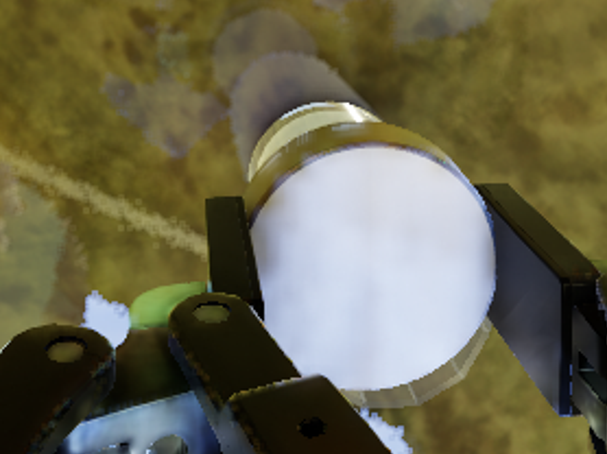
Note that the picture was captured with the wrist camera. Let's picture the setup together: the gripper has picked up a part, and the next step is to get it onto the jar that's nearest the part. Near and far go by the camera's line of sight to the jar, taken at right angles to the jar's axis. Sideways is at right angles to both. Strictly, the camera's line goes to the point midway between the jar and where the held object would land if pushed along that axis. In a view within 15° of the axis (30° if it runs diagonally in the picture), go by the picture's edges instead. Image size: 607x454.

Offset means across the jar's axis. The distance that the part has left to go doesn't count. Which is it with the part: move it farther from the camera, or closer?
Move it farther from the camera, 17.0 mm.
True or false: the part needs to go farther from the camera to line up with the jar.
True
